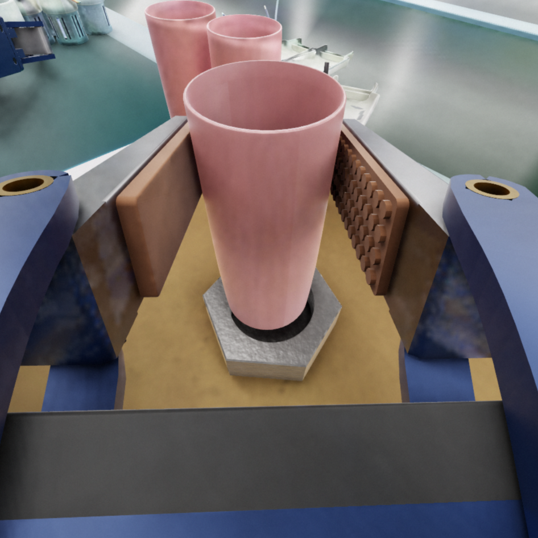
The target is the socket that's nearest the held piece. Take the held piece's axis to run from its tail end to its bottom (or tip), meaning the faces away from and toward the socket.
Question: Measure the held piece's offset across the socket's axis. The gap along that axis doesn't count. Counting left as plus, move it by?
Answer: -2 mm

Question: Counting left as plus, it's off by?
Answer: 2 mm

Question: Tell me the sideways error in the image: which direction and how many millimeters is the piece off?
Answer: Left, 2 mm

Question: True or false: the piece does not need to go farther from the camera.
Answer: True

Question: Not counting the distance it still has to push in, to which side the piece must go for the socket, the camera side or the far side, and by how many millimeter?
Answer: To the camera side, 4 mm.
